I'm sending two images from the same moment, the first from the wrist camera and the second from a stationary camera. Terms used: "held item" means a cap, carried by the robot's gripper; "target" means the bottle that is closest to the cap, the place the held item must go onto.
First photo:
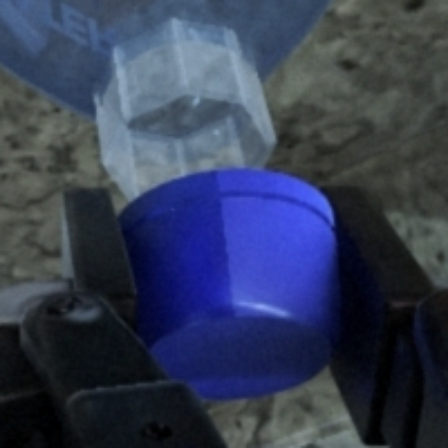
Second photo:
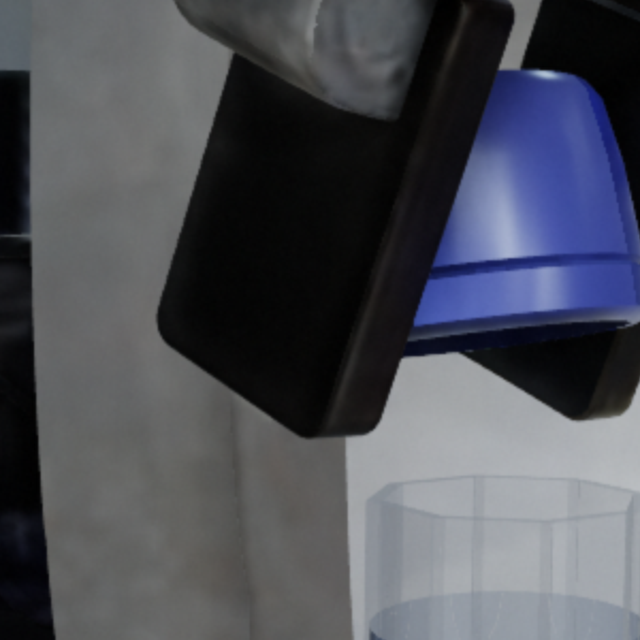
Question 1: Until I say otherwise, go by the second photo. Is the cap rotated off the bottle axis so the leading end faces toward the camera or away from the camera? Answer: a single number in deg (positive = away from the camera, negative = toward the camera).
-8

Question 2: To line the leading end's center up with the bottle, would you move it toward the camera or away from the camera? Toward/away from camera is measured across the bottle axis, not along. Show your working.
The second photo: leading end at [478, 341], bottle at [511, 496]
The first photo: leading end at [218, 228], bottle at [188, 153]
Let g be the gap along the axis, d the offset away from the second photo's camera, and s the offset to the right in the second photo
s ≈ -3.3 mm
In the second photo it looks 13.7 mm out along the axis: 0.99 g + 0.16 d = 13.7
In the first photo it looks 2.1 mm across the axis (right is positive): -0.91 d - 0.42 s = 2.1
Solving: g = 14.0 mm, d = -0.8 mm
So: Away

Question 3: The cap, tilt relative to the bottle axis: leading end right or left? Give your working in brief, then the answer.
Leading end at [478, 341]
10 mm back along its center line: [464, 230]
If it were straight, that would be at [480, 228]
The difference has a component of 16.2 px left
At about 11.3 px/mm, that's 16.2 / 11.3 = 1.4 mm
Its back end leans asin(1.4 / 10) = 8° that way, so its leading end points right
So: Right
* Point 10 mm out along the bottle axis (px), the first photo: [197, 198]
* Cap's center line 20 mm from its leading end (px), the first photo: [234, 351]
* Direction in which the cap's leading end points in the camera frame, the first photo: [0.02, -0.84, 0.54]
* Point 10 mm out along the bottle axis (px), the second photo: [514, 386]
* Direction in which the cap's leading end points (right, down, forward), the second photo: [0.12, 0.99, -0.03]
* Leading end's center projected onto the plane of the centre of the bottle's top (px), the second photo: [474, 497]
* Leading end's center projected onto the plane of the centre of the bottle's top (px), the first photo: [205, 163]

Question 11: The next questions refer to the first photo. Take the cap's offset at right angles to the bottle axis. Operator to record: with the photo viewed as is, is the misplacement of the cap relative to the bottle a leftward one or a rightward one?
Rightward

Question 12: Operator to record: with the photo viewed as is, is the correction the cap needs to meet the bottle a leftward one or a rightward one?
Leftward
